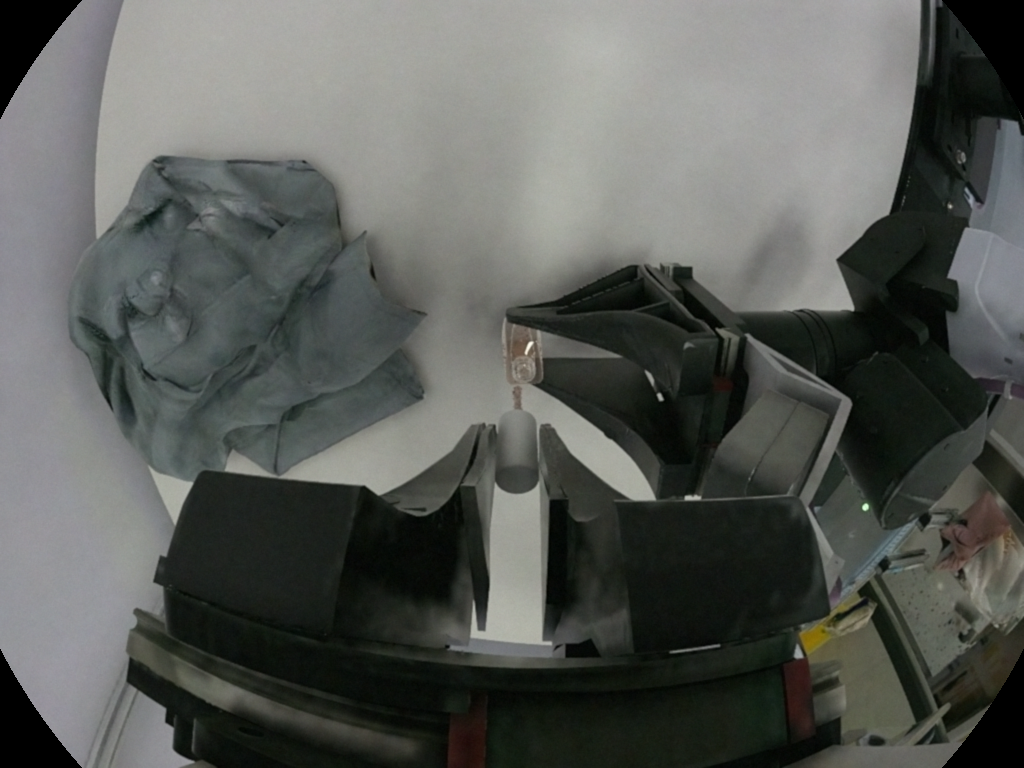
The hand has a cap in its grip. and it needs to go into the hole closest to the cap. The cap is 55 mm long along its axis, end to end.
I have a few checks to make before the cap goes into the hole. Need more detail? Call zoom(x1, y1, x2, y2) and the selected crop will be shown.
zoom(480, 330, 590, 440)
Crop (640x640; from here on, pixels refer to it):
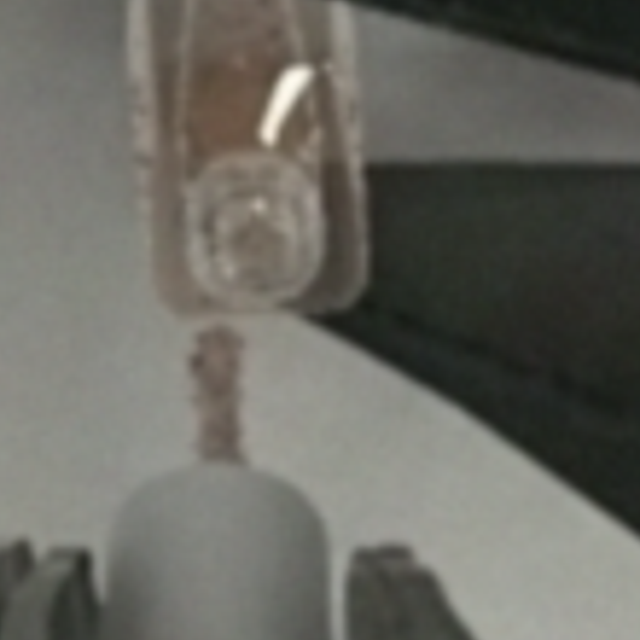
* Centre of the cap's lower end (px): [218, 341]
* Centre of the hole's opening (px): [255, 255]
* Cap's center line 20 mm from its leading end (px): [216, 506]
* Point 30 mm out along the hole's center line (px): [261, 452]
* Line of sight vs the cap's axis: 34°
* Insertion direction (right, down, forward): [0.01, -0.50, 0.87]
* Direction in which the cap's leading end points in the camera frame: [0.02, -0.55, 0.84]
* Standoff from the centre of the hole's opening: 21.0 mm
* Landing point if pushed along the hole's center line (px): [218, 211]
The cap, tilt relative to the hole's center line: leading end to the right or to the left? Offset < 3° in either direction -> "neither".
neither
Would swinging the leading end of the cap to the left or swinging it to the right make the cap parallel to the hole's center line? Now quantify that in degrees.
0°
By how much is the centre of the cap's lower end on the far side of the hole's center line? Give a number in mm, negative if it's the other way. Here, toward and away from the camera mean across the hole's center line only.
-4.1
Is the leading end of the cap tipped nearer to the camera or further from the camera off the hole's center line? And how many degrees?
4° nearer
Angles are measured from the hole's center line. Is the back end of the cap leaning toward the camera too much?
No
